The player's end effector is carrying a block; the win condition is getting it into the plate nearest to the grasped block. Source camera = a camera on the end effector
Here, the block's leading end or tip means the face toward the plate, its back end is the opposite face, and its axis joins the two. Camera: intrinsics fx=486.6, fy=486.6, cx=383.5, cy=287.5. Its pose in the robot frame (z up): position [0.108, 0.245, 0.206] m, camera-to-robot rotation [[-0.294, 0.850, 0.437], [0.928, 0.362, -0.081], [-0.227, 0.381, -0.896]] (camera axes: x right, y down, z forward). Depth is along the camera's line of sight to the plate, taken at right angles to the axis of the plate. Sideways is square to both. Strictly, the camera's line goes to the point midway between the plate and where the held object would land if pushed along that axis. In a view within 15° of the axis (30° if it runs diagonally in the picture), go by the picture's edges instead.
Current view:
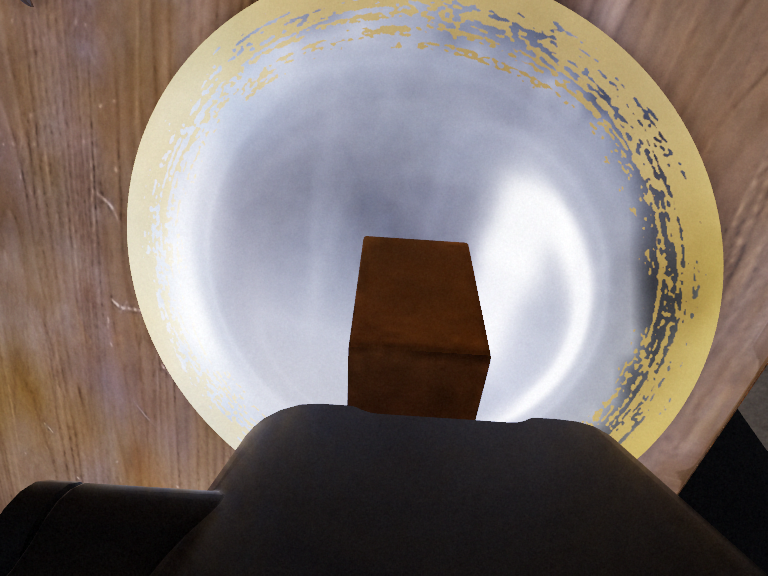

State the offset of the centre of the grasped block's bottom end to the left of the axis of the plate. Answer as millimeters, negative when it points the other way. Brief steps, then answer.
Leading end at (403, 349), plate at (386, 308)
Gap along the axis ≈ 29.9 mm
Pushed straight in, it lands at (416, 316)
Its miss has a component of 30.5 px to the right
Scale that way ≈ 2.28 px/mm
Offset = 30.5 / 2.28 = 13.4 mm
=> -13.4
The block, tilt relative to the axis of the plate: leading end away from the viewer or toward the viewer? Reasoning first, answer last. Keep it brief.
Leading end at (403, 349)
20 mm back along its center line: (403, 389)
If it were straight, that would be at (392, 378)
The difference has a component of 6.7 px away from the viewer
At about 2.37 px/mm, that's 6.7 / 2.37 = 2.8 mm
Its back end leans asin(2.8 / 20) = 8° that way, so its leading end points toward the viewer
=> Toward
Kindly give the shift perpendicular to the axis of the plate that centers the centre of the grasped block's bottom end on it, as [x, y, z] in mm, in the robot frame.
[2.0, -13.5, 0.0]
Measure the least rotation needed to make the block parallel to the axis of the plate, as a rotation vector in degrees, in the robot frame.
[14, -9, 0]
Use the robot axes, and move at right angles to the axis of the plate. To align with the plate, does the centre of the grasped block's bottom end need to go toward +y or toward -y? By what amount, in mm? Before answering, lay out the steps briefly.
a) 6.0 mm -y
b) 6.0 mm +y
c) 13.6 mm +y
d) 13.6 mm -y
Move to the right ≈ -13.4 mm, along [0.06, 1.00, 0.00]
Move away from the viewer ≈ 2.8 mm, along [1.00, -0.06, 0.00]
y: -13.4 × 1.0 + 2.8 × -0.06 = -13.6 mm
=> d
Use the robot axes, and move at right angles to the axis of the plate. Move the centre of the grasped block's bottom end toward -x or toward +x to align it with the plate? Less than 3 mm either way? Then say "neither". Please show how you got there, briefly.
Move to the right ≈ -13.4 mm, along [0.06, 1.00, 0.00]
Move away from the viewer ≈ 2.8 mm, along [1.00, -0.06, 0.00]
x: -13.4 × 0.06 + 2.8 × 1.0 = 2.0 mm
=> neither
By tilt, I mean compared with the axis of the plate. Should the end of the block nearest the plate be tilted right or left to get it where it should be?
right
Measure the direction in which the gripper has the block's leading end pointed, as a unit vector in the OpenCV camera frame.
[0.04, -0.59, 0.81]
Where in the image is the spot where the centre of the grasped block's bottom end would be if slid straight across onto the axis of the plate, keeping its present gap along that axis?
(369, 341)
